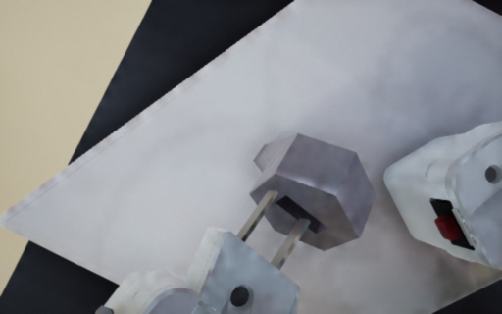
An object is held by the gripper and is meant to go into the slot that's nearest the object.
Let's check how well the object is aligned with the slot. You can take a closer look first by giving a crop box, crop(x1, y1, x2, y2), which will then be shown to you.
crop(190, 104, 400, 314)
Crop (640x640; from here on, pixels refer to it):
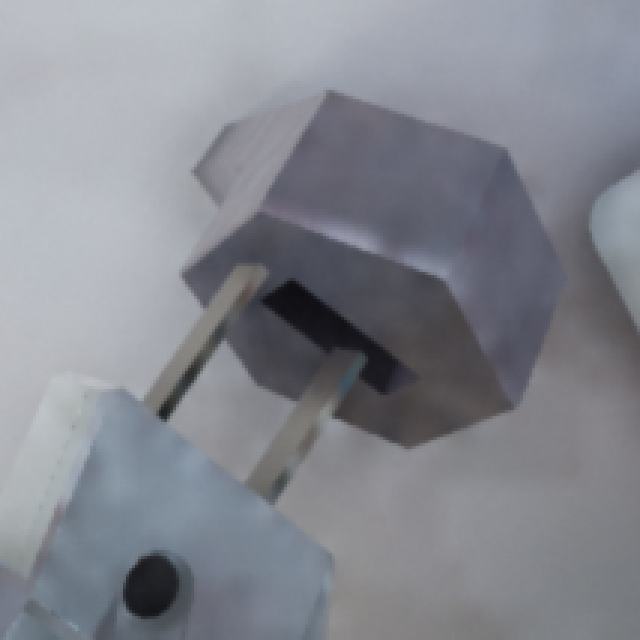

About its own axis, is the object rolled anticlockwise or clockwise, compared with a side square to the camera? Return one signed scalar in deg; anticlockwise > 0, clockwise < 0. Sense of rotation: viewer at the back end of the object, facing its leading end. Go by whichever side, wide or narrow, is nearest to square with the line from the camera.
-24

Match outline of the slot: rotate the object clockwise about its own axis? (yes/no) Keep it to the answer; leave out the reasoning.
No

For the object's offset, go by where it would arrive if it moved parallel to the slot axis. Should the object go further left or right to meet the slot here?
right

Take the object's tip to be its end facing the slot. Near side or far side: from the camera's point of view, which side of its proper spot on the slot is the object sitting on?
Near side

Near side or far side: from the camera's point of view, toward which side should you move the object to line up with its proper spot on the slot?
Far side

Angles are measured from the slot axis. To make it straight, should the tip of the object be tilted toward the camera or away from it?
The tip should be tilted 17° away from the camera.

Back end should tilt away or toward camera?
toward
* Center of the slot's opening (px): (339, 338)
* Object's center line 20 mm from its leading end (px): (177, 497)
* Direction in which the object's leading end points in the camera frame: [0.57, -0.76, 0.30]
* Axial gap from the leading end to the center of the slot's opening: 0.15 cm
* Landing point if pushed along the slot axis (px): (309, 298)
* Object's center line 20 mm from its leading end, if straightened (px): (204, 495)
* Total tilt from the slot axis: 18°
